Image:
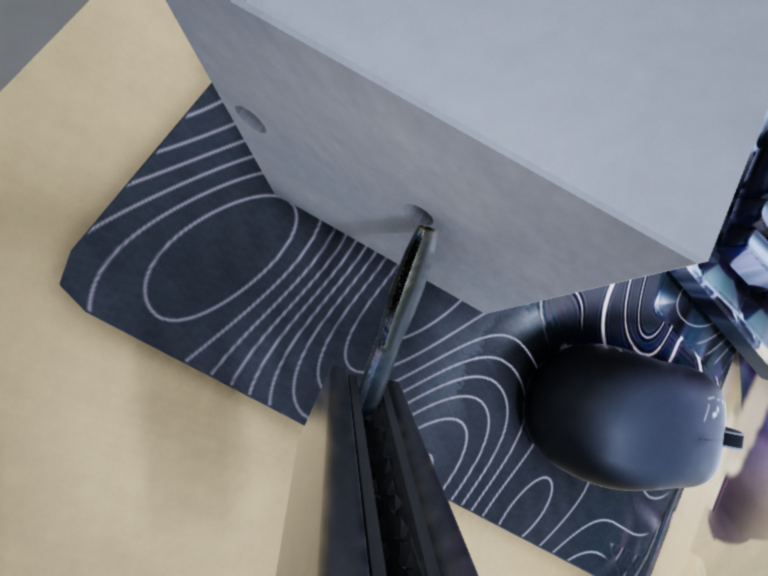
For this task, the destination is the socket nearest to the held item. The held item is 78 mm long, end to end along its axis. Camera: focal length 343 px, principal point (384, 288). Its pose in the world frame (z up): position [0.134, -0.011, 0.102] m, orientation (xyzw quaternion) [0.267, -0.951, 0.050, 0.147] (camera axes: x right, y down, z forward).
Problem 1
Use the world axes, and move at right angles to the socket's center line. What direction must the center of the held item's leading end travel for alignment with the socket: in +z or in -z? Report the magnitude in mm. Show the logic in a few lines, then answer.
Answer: Move right ≈ -3.6 mm, along [-0.97, 0.00, 0.26]
Move away from the camera ≈ 0.8 mm, along [-0.26, 0.00, -0.97]
z: -3.6 × 0.26 + 0.8 × -0.97 = -1.7 mm
Final answer: 1.7 mm -z

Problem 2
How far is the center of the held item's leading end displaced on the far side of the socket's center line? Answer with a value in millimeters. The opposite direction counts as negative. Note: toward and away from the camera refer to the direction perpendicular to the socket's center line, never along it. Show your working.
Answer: Leading end at (428, 228), socket at (418, 214)
Gap along the axis ≈ 2.0 mm
Pushed straight in, it lands at (432, 221)
Its miss has a component of 1.5 px toward the camera
Scale that way ≈ 1.81 px/mm
Offset = 1.5 / 1.81 = 0.8 mm
Final answer: -0.8

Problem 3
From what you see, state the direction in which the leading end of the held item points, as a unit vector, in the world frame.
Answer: [0.23, -0.96, 0.18]

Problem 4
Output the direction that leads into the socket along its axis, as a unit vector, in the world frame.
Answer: [0.00, -1.00, 0.00]

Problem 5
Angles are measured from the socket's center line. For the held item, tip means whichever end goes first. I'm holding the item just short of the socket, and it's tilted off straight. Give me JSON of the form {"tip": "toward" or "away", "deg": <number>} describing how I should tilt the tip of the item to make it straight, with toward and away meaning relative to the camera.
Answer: {"tip": "away", "deg": 14}

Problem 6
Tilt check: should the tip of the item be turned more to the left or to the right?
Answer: right

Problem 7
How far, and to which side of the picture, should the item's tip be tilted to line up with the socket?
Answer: 10° to the right

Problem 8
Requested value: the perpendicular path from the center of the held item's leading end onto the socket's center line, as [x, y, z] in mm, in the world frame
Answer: [3.2, 0.0, -1.7]

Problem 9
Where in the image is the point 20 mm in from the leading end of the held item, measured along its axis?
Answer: (397, 312)

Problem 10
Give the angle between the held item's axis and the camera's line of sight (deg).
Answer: 82

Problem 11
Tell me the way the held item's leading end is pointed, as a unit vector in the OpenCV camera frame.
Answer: [0.34, -0.94, -0.06]
